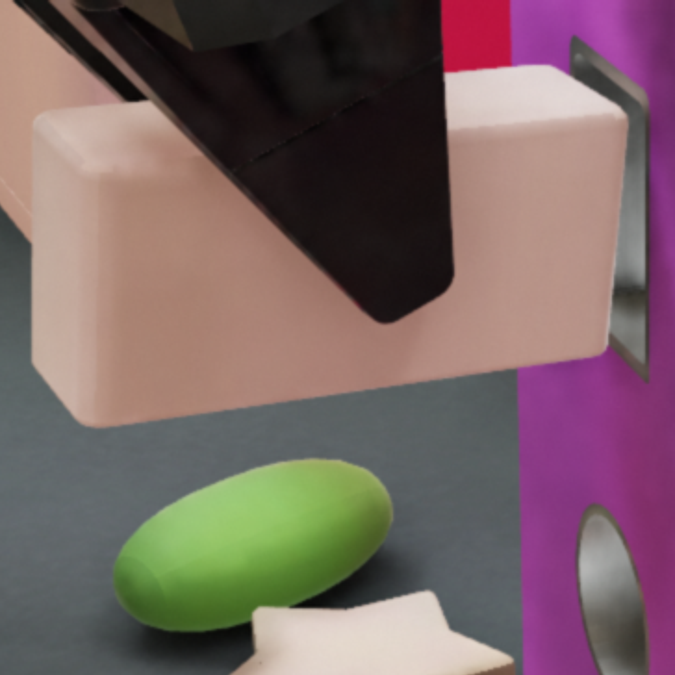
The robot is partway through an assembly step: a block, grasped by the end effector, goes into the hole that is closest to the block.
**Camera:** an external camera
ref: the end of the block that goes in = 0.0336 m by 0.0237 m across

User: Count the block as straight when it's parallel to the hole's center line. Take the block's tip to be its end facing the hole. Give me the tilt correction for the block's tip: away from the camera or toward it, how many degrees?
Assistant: Toward the camera, 9.5°
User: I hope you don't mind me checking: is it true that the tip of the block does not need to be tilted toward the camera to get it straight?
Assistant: No
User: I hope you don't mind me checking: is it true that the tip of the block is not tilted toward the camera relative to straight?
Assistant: Yes
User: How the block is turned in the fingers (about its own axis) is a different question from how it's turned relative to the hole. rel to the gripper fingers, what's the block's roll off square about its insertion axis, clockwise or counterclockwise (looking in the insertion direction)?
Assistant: clockwise
